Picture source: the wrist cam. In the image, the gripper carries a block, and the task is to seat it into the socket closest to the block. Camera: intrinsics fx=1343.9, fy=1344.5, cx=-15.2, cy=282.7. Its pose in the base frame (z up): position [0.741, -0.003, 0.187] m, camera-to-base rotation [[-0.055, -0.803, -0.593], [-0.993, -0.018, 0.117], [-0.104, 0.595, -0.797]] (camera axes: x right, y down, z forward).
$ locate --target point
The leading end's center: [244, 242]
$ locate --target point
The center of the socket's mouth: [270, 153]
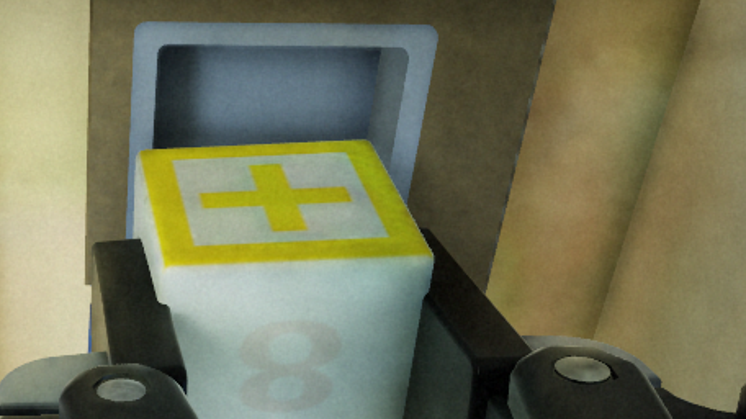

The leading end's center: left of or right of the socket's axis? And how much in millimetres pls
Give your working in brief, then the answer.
Leading end at [244, 242], socket at [270, 153]
Gap along the axis ≈ 5.3 mm
Pushed straight in, it lands at [242, 220]
Its miss has a component of 35.0 px left
Scale that way ≈ 7.79 px/mm
Offset = 35.0 / 7.79 = 4.5 mm
=> 4.5 mm left
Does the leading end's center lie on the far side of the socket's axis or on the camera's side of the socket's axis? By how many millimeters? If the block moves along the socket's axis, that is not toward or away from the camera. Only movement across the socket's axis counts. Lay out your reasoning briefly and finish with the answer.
Leading end at [244, 242], socket at [270, 153]
Gap along the axis ≈ 5.3 mm
Pushed straight in, it lands at [242, 220]
Its miss has a component of 63.1 px away from the camera
Scale that way ≈ 6.43 px/mm
Offset = 63.1 / 6.43 = 9.8 mm
=> 9.8 mm to the far side
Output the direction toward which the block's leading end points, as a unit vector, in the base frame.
[-0.06, 0.12, -0.99]
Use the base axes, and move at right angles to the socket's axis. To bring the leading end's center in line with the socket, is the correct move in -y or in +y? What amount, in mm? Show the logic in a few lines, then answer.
Move right ≈ 4.5 mm, along [0.15, -0.99, 0.00]
Move away from the camera ≈ -9.8 mm, along [-0.99, -0.15, 0.00]
y: 4.5 × -0.99 + -9.8 × -0.15 = -3.0 mm
=> 3.0 mm -y
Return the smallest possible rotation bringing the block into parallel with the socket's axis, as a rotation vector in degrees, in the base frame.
[-7, -4, 0]
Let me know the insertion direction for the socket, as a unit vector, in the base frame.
[0.00, 0.00, -1.00]
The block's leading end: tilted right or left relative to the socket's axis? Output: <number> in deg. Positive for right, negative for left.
-7
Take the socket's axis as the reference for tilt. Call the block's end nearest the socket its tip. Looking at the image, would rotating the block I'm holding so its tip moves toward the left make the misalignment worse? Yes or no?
Yes
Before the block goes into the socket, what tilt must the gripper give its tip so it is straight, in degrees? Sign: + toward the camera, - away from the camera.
+2°
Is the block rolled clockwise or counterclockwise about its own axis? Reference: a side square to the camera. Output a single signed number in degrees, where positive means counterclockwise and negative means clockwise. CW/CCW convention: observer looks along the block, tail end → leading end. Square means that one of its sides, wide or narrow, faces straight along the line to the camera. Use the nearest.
-19
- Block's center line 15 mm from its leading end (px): [266, 306]
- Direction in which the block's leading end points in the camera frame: [-0.01, -0.54, 0.84]
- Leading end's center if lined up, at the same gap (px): [273, 175]
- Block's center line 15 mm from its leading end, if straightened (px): [250, 313]
